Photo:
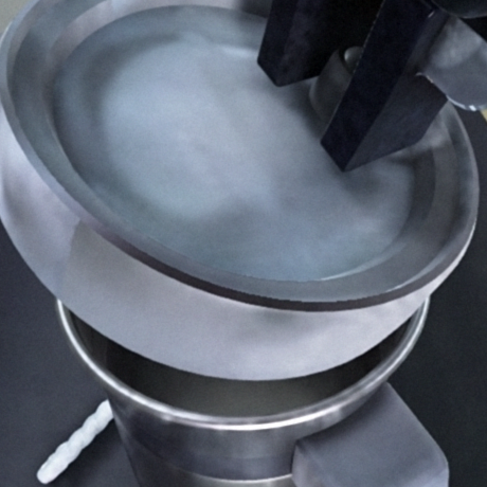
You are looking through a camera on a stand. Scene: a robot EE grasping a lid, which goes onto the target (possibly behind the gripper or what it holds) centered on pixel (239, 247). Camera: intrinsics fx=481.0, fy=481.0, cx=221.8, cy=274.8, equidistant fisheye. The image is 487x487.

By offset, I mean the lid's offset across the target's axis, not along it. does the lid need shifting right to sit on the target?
yes
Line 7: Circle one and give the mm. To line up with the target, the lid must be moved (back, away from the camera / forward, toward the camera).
Forward, toward the camera, 7.8 mm
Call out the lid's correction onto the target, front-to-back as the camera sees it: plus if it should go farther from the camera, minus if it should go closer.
-7.8 mm
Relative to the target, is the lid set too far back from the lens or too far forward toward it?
Too far back from the lens, 7.8 mm.
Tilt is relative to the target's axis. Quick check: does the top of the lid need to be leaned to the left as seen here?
Yes.
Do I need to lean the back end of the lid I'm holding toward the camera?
No.
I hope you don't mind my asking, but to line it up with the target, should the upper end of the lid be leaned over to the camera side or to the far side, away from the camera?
Far side
